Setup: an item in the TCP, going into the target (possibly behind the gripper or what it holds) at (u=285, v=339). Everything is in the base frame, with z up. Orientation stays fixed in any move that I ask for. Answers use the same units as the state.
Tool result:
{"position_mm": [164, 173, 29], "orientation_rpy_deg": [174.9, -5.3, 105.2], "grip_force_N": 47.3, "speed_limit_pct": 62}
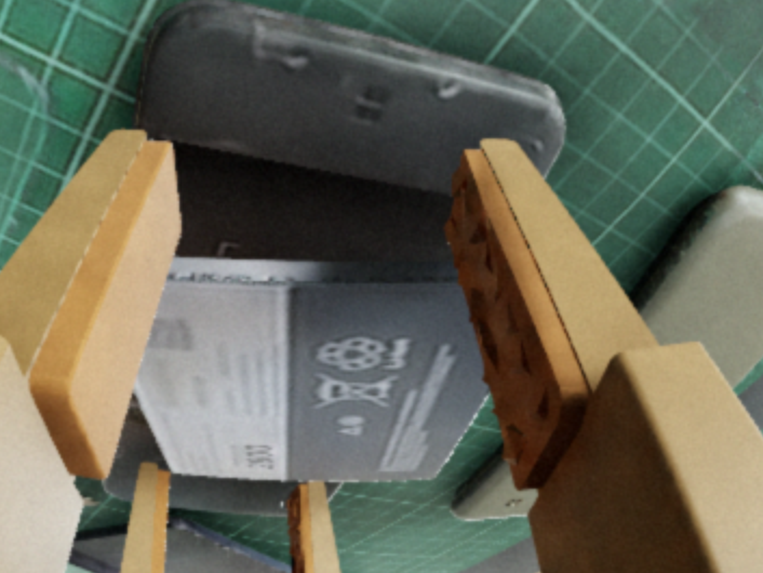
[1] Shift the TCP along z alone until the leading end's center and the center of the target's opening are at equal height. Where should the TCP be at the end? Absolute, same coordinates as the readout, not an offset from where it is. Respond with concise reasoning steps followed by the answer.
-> Now at [164, 173, 29]
Move by [0, 0, -16]
x: 164 + 0 = 164
y: 173 + 0 = 173
z: 29 - 16 = 13
So: [164, 173, 13]
